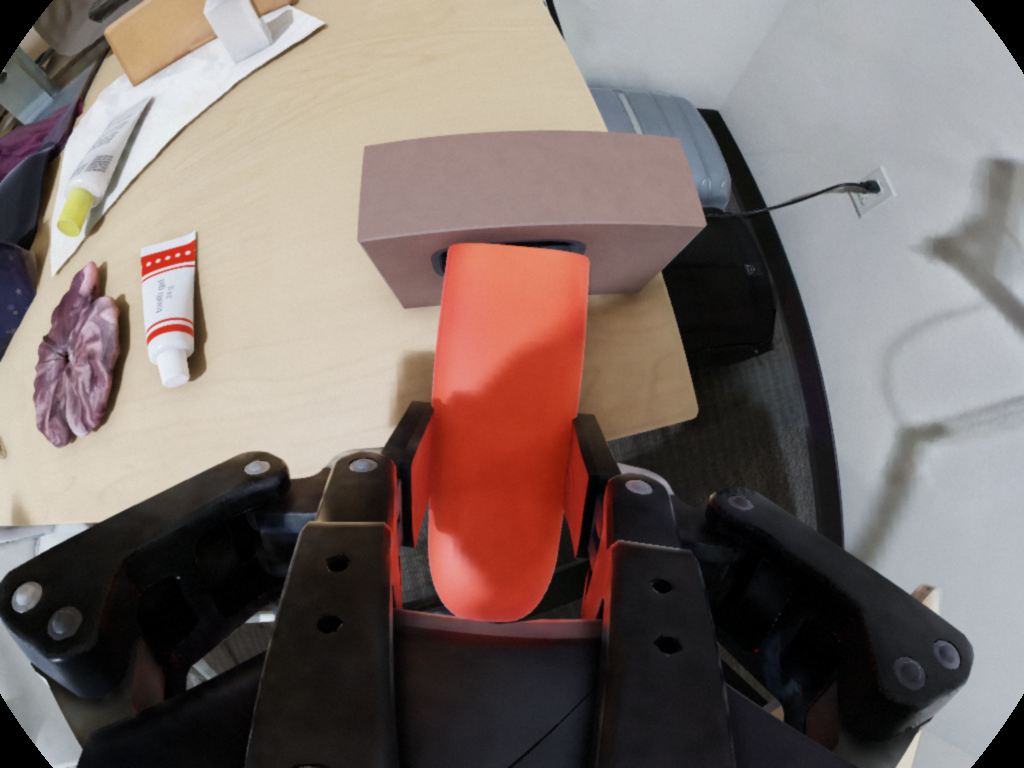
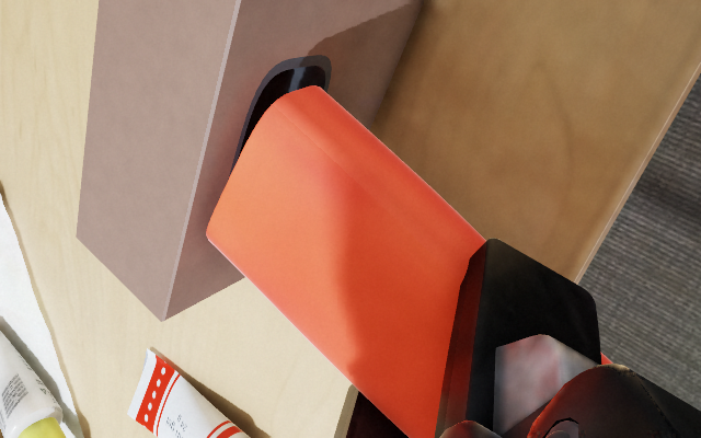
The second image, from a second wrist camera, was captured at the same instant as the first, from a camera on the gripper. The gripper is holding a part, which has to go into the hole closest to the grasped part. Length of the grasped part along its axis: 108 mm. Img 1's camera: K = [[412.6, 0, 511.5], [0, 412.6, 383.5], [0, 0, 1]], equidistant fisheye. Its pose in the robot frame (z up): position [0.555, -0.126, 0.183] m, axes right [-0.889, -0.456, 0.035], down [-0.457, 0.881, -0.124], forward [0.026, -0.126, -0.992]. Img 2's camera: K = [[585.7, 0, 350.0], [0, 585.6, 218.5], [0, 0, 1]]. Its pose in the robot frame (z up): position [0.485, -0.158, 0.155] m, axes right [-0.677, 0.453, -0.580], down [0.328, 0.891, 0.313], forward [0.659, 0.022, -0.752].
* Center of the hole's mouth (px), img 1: (508, 259)
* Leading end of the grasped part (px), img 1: (518, 257)
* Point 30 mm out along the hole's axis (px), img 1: (517, 352)
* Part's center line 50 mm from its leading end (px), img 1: (503, 430)
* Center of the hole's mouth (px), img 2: (273, 155)
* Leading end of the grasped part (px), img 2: (259, 165)
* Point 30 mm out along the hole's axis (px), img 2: (376, 235)
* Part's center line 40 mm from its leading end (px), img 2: (403, 301)
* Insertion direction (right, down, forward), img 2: [-0.75, -0.58, 0.33]
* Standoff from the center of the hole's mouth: 3.5 mm
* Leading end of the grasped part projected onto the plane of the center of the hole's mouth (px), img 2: (248, 156)
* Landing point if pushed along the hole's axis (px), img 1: (517, 246)
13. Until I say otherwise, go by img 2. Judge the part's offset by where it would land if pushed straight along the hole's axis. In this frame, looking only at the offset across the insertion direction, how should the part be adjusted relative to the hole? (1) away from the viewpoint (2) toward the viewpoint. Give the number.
1
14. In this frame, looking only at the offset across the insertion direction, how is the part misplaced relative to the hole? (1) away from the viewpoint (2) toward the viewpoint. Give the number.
2
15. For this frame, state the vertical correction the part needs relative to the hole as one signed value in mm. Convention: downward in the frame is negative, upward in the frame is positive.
+3.4 mm
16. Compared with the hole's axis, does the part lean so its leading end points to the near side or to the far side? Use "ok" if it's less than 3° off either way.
Near side
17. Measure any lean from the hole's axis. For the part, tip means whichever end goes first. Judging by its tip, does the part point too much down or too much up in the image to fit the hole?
up
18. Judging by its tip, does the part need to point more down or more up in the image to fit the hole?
down
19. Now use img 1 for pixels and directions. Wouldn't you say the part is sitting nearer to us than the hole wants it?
Yes
